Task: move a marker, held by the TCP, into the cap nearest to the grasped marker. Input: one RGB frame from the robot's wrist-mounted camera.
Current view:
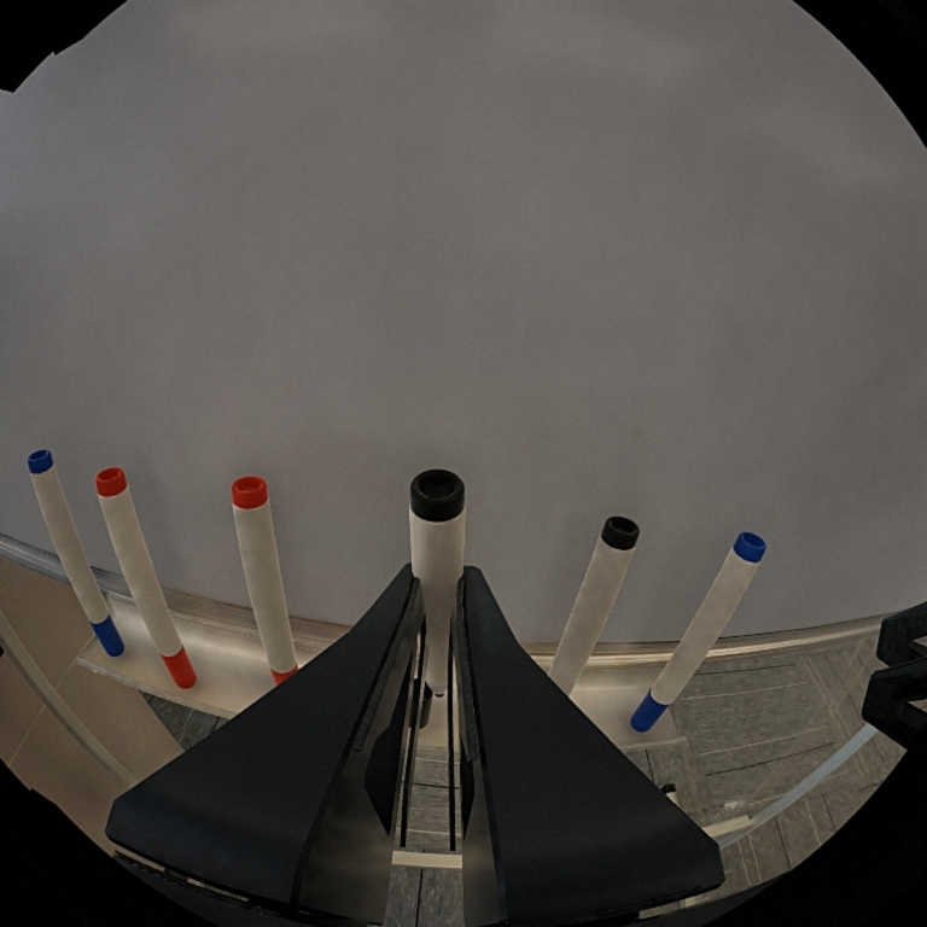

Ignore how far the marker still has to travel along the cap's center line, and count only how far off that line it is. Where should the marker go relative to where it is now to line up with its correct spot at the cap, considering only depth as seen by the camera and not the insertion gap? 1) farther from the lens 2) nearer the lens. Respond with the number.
1

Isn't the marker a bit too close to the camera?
Yes

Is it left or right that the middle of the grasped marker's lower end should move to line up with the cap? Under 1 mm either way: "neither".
Left

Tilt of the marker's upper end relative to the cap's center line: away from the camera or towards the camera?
Towards
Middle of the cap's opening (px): x=418, y=689
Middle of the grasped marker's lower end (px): x=439, y=695
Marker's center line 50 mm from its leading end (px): x=438, y=621
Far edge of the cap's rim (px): x=419, y=679
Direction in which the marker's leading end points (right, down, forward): [-0.04, 0.80, 0.61]
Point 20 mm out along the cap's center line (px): x=421, y=657
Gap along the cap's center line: 2.6 mm
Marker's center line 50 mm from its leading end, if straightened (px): x=453, y=597
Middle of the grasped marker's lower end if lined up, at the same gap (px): x=418, y=685
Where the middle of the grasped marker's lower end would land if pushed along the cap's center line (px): x=438, y=699
